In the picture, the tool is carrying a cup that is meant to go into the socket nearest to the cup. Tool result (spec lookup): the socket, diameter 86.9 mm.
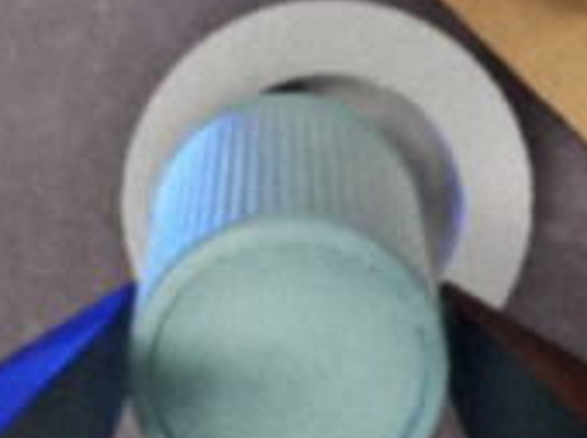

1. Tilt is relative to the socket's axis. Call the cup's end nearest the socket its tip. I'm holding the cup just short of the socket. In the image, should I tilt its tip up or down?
Down

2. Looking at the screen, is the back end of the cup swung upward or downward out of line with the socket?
downward

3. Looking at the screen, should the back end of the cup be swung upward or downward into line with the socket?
upward

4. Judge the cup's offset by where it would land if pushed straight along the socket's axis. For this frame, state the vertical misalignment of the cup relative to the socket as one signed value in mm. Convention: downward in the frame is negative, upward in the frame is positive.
-5 mm

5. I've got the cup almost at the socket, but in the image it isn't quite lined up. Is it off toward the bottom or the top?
bottom

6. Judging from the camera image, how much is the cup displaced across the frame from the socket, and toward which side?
14 mm toward the left

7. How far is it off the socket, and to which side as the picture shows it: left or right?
14 mm to the left

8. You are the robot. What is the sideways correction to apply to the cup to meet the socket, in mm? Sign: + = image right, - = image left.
+14 mm
